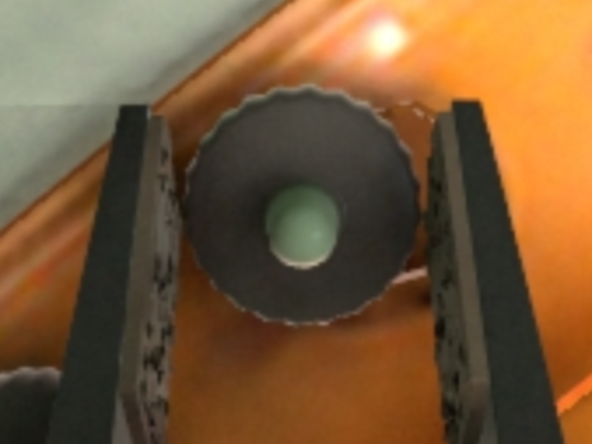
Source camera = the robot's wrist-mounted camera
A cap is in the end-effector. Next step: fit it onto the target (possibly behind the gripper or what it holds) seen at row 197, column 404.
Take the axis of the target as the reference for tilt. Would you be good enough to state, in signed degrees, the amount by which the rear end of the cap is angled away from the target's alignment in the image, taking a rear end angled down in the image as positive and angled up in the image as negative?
+7°

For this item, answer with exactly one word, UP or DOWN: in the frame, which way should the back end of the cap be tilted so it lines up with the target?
UP

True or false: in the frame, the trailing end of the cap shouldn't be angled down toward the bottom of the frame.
True

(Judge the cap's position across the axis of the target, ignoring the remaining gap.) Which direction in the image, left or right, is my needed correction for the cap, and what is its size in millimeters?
Right, 16.1 mm
